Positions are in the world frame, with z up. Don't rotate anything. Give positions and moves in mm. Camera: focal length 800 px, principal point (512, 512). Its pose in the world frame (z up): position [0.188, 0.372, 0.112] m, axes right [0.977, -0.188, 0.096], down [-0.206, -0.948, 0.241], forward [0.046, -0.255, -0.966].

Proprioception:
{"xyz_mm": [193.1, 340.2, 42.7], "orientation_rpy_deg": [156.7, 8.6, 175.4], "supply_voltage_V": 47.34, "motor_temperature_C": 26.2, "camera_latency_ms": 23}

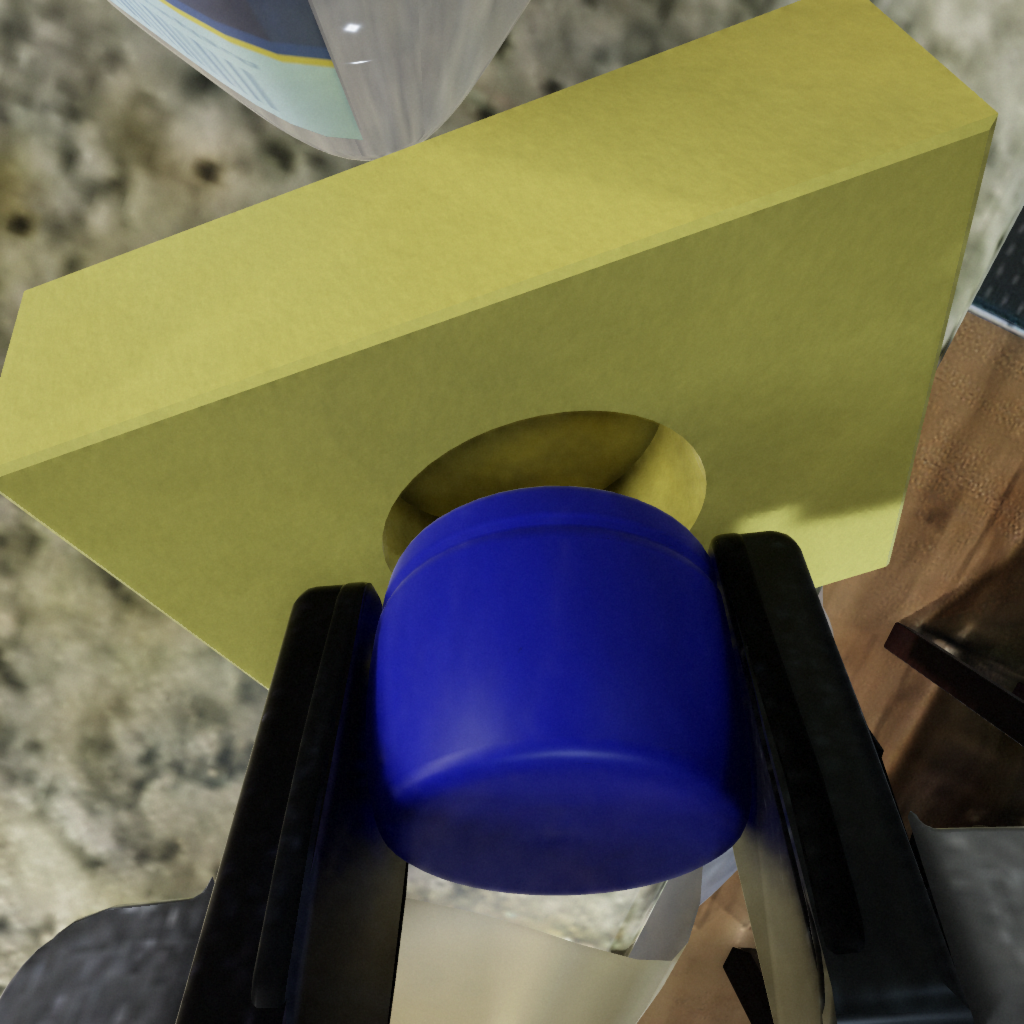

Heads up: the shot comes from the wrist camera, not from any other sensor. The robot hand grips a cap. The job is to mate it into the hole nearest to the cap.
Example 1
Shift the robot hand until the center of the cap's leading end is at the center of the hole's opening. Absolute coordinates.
[194.7, 343.0, 32.5]
